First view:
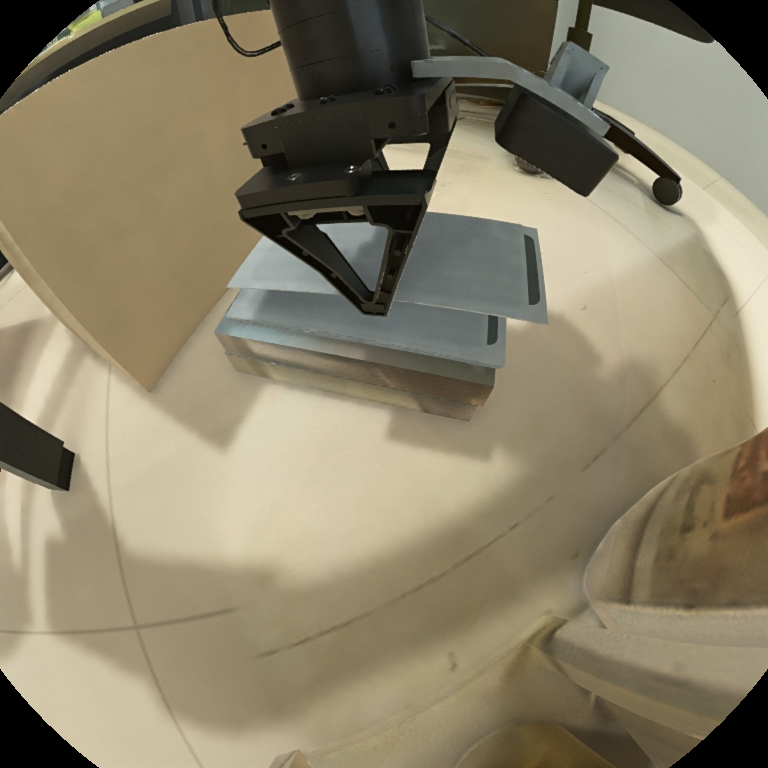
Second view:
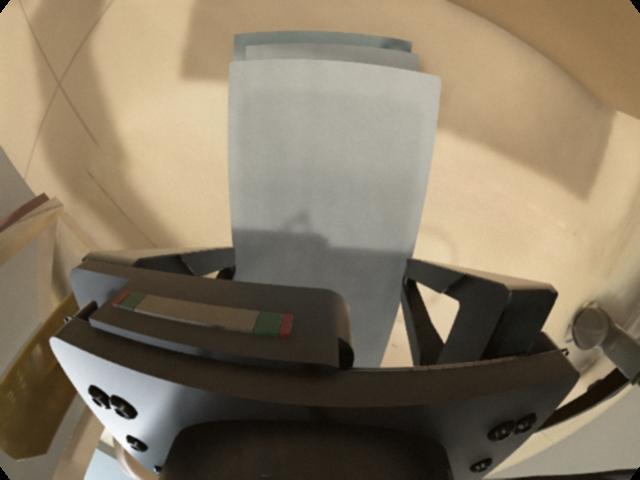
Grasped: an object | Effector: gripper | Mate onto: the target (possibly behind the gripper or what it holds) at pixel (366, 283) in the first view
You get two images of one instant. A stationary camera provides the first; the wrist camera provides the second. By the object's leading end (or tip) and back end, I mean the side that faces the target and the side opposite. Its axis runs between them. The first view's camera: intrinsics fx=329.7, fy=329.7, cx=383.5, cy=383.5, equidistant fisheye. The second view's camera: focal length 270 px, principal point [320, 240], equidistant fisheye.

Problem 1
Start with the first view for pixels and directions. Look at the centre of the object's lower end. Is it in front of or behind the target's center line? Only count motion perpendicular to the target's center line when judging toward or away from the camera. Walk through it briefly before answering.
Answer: The first view: leading end at [387, 247], target at [366, 283]
The second view: leading end at [320, 265], target at [324, 209]
Let g be the gap along the axis, d the offset away from the first view's camera, and s the offset to the right in the first view
s ≈ 13.6 mm
In the first view it looks 20.5 mm out along the axis: 0.73 g + 0.68 d - 0.03 s = 20.5
In the second view it looks -0.2 mm across the axis (right is positive): 0.96 d + 0.27 s = -0.2
Solving: g = 32.4 mm, d = -4.0 mm
So: in front
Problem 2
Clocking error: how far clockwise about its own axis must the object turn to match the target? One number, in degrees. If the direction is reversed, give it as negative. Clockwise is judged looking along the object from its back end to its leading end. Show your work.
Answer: Across its leading end, its midline runs from [258, 244] to [542, 269]
Matched to the target, that would run from [256, 245] to [542, 267]
So it's rolled about 1° clockwise
So: -1
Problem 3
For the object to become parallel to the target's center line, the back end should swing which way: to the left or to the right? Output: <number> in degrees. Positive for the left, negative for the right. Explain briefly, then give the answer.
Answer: Leading end at [387, 247]
10 mm back along its center line: [385, 233]
If it were straight, that would be at [387, 233]
The difference has a component of 1.5 px to the left
At about 1.82 px/mm, that's 1.5 / 1.82 = 0.8 mm
Its back end leans asin(0.8 / 10) = 5° that way, so its leading end points to the right
So: -5
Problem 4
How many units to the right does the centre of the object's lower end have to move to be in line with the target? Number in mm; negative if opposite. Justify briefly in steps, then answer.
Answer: Leading end at [387, 247], target at [366, 283]
Gap along the axis ≈ 32.5 mm
Pushed straight on, it lands at [387, 287]
Its miss has a component of 21.1 px to the right
Scale that way ≈ 1.55 px/mm
Offset = 21.1 / 1.55 = 13.6 mm
So: -13.6
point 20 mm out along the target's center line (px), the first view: [364, 260]
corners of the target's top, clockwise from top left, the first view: [276, 237], [498, 266], [497, 361], [224, 315]
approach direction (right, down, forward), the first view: [0.01, 0.49, 0.87]
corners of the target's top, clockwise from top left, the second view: [244, 45], [420, 53], [376, 322], [261, 316]
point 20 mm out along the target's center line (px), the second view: [323, 225]
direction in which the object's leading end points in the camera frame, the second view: [0.05, -0.43, 0.90]
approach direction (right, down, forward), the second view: [0.04, -0.50, 0.87]
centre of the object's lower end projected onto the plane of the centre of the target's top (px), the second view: [322, 232]
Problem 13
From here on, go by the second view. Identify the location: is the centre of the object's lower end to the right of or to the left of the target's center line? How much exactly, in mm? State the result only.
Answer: left, 0.2 mm
